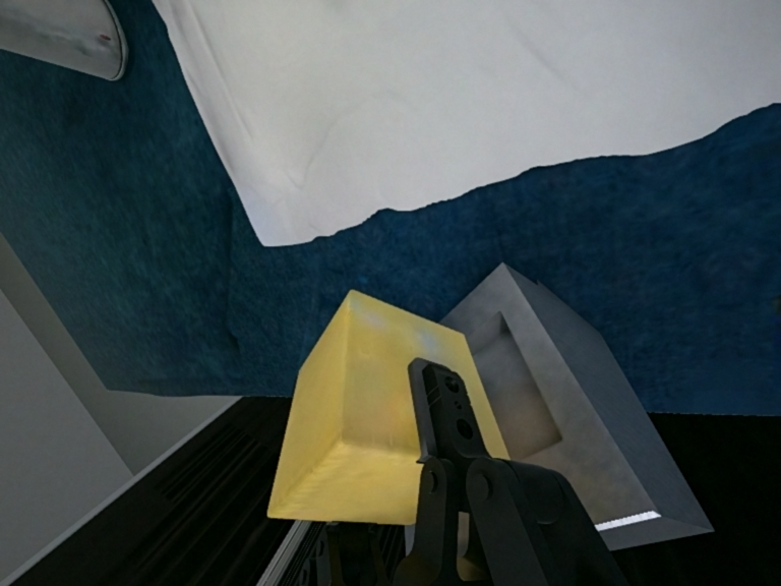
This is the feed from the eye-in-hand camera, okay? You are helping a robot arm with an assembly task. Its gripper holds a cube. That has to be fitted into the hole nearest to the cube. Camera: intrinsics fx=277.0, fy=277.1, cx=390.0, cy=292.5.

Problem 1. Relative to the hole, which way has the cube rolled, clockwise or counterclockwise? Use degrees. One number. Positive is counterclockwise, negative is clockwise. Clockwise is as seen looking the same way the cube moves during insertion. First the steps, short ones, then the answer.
Across its leading end, its midline runs from (428, 368) to (457, 504)
Matched to the hole, that would run from (429, 367) to (455, 505)
So it's rolled about 2° counterclockwise
=> 2
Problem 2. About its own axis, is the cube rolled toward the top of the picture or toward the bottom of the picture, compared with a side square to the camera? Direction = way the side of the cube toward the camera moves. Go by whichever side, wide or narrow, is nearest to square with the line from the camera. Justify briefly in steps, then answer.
Across its leading end, its midline runs from (428, 368) to (457, 504)
Square to the camera, that would run from (449, 358) to (429, 502)
So it's rolled about 33° toward the top of the picture
=> Up
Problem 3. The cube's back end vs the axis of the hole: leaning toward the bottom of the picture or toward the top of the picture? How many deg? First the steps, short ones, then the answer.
Leading end at (439, 423)
50 mm back along its center line: (354, 403)
If it were straight, that would be at (356, 396)
The difference has a component of 7.2 px toward the bottom of the picture
At about 2.33 px/mm, that's 7.2 / 2.33 = 3.1 mm
Its back end leans asin(3.1 / 50) = 4° that way, so its leading end points toward the top of the picture
=> Down, 4°
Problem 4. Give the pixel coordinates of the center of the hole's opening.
(471, 397)
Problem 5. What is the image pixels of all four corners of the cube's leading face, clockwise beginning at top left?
(398, 396), (464, 333), (518, 475), (411, 526)
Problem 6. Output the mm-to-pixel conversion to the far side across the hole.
1.3
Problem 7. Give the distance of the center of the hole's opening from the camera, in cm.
17.3 cm
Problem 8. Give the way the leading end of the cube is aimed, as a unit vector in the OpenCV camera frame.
[0.85, 0.37, 0.37]
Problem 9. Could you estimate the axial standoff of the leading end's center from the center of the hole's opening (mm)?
15.8 mm
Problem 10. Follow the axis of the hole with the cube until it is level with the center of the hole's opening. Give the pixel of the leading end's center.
(462, 431)
